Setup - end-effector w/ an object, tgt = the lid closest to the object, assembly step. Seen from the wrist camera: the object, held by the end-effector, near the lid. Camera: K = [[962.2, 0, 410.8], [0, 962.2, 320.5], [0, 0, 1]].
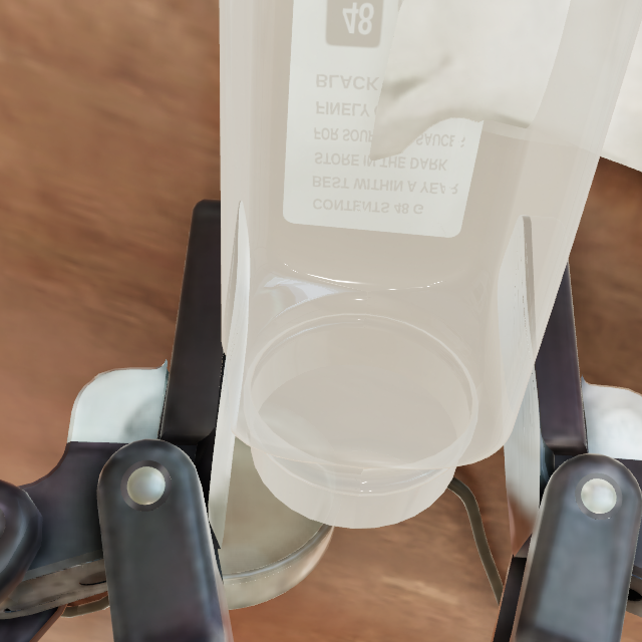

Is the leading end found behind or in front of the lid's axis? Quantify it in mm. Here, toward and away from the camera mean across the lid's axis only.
In front, 6 mm
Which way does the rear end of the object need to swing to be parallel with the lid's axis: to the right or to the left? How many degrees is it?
Right, 0.8°
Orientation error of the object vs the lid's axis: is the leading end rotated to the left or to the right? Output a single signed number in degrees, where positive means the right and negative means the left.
0.8
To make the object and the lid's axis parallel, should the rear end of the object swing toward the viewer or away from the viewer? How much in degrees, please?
Away, 4.1°
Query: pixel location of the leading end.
(355, 441)
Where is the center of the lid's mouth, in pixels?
(223, 479)
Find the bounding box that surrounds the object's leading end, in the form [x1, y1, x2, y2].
[250, 366, 458, 528]
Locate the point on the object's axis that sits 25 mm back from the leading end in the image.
(370, 339)
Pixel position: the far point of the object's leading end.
(357, 366)
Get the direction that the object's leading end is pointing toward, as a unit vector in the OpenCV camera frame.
[-0.13, 0.72, 0.68]
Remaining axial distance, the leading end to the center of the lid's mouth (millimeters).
19 mm
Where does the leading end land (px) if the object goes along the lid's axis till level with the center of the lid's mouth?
(345, 511)
